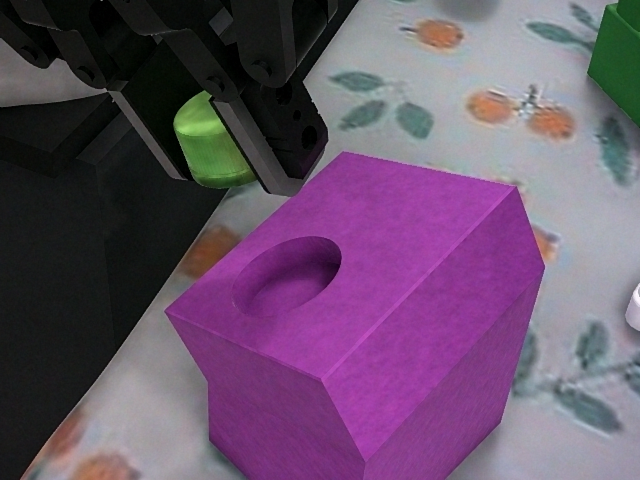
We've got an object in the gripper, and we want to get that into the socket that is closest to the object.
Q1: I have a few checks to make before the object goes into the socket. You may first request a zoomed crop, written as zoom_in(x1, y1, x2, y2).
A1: zoom_in(170, 20, 470, 320)
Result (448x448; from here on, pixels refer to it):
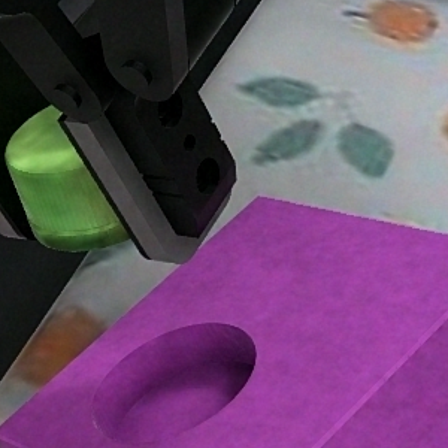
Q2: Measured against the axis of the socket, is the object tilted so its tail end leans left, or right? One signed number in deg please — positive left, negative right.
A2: -5
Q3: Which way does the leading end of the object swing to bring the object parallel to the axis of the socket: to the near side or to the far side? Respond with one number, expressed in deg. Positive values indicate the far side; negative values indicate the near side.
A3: -2
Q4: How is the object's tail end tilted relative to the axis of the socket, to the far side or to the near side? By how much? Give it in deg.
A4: near side, 2°
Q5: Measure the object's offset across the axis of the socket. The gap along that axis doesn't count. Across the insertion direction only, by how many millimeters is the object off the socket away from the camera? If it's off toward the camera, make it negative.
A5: +12.2 mm
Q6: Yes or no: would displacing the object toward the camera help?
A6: Yes
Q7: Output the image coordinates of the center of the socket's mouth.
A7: [172, 380]
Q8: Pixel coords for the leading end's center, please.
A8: [110, 204]
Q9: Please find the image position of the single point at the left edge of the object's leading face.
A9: [34, 235]
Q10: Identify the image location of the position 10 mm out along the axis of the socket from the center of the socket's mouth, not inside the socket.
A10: [152, 340]
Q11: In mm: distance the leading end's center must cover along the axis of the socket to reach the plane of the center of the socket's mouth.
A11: 33.1 mm
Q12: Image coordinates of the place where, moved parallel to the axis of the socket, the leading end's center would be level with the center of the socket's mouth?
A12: [179, 339]
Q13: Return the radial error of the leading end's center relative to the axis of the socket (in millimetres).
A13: 13.1 mm
